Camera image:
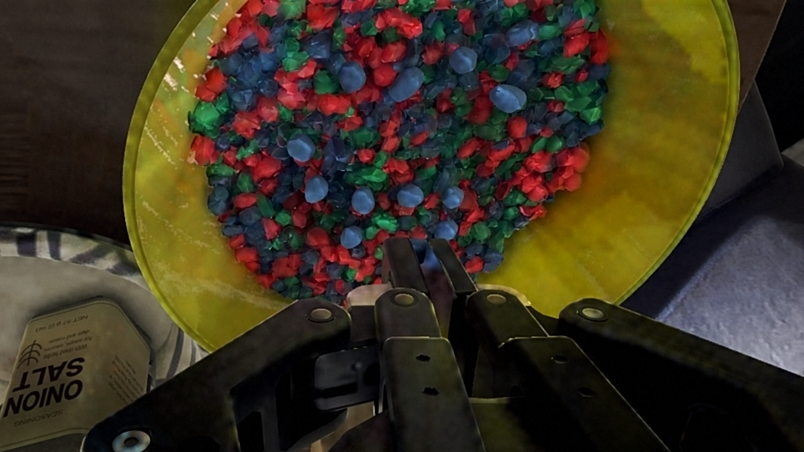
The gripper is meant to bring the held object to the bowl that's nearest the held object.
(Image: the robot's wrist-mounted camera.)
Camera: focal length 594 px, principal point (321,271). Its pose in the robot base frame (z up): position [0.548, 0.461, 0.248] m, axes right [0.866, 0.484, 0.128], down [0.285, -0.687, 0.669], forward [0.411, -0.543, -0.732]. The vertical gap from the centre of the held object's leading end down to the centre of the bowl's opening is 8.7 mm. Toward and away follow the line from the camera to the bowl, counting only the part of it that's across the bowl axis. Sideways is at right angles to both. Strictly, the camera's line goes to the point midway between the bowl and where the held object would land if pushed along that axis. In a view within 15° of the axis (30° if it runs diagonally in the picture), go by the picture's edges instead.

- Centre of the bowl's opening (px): (432,219)
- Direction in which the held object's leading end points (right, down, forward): [-0.03, -0.76, 0.65]

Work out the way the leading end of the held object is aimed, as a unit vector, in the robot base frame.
[0.03, 0.15, -0.99]

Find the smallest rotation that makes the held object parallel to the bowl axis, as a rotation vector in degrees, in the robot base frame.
[-9, 2, 0]
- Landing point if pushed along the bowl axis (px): (408,227)
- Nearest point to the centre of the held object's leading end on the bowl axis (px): (440,238)
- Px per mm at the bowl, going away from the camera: 2.5

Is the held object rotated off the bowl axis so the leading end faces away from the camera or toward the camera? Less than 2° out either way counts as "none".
Toward

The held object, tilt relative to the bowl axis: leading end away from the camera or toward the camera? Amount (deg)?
4° toward
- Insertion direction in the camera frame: [-0.13, -0.67, 0.73]
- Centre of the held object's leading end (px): (415,245)

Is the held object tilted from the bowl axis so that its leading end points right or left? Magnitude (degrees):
8° right

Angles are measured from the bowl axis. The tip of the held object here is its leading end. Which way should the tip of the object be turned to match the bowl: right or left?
Left
